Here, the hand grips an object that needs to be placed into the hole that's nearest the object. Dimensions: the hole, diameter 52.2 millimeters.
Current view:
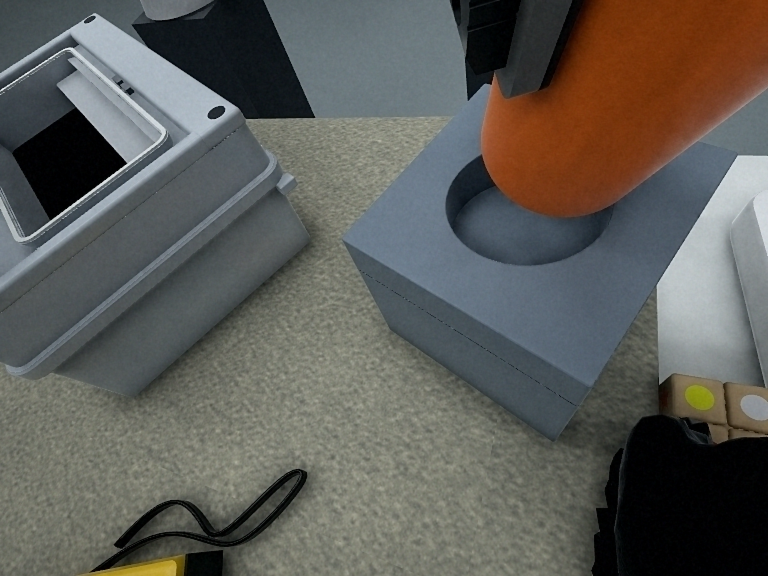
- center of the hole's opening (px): (525, 198)
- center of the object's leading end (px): (562, 139)
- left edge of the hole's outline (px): (446, 194)
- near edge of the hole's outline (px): (515, 264)
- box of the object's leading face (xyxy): [480, 64, 649, 218]
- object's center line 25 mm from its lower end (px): (594, 90)

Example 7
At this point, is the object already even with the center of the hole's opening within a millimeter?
no
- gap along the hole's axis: 16.8 mm
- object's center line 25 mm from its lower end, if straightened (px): (576, 60)
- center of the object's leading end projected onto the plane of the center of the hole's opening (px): (555, 179)

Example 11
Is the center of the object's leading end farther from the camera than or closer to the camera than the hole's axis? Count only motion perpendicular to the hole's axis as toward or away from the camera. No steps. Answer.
farther

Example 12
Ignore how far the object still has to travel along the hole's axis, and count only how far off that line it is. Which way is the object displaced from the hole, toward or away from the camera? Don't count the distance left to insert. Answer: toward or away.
away

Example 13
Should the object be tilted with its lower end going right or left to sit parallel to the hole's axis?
right

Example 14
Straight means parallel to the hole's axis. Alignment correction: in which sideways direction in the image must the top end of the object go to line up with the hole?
Left

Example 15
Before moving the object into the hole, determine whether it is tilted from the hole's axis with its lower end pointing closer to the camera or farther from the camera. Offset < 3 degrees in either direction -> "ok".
farther

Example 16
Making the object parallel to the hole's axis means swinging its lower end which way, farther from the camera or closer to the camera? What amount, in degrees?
21.0 degrees closer

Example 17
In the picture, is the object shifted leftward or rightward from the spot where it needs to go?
It's shifted rightward.
